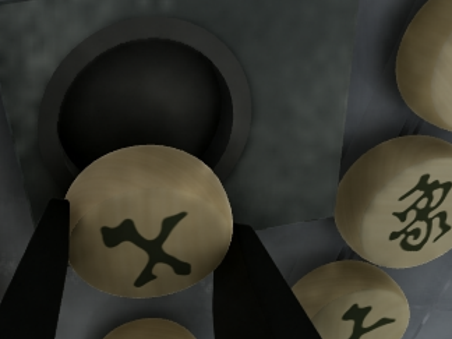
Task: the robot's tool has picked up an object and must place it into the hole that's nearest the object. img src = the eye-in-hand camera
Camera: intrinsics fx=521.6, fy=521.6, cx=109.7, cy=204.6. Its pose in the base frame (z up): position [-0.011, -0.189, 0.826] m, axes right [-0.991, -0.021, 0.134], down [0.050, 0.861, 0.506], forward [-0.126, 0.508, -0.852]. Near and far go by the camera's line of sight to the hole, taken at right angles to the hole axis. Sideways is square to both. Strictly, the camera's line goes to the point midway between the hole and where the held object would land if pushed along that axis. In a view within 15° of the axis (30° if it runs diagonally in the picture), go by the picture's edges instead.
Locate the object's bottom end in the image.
(142, 205)

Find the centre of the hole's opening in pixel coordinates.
(146, 129)

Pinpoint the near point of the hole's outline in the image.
(113, 46)

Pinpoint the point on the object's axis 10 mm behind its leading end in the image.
(147, 237)

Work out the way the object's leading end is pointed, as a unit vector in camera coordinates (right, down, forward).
[-0.07, -0.68, 0.73]

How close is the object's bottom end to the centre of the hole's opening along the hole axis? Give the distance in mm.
5 mm

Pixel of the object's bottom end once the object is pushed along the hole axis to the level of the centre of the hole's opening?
(138, 195)

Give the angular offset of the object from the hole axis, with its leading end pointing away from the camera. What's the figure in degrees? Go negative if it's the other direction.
-10

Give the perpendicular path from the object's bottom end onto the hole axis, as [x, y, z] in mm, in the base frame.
[-1.0, -16.4, 0.0]

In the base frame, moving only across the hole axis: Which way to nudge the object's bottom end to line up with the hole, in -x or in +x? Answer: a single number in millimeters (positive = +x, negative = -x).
-1

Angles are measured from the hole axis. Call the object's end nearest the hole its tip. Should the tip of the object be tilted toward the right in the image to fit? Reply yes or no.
no

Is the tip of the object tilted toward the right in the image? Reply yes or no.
yes

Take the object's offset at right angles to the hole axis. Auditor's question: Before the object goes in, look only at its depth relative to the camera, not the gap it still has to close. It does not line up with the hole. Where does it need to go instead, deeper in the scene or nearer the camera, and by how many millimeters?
Nearer the camera, 15 mm

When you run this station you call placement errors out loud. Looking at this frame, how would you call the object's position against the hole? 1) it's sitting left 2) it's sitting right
1

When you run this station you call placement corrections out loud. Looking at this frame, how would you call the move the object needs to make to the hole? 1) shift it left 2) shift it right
2

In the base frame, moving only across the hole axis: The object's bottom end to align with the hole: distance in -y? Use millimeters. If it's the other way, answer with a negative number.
+16

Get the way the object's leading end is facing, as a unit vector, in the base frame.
[-0.06, -0.22, -0.97]
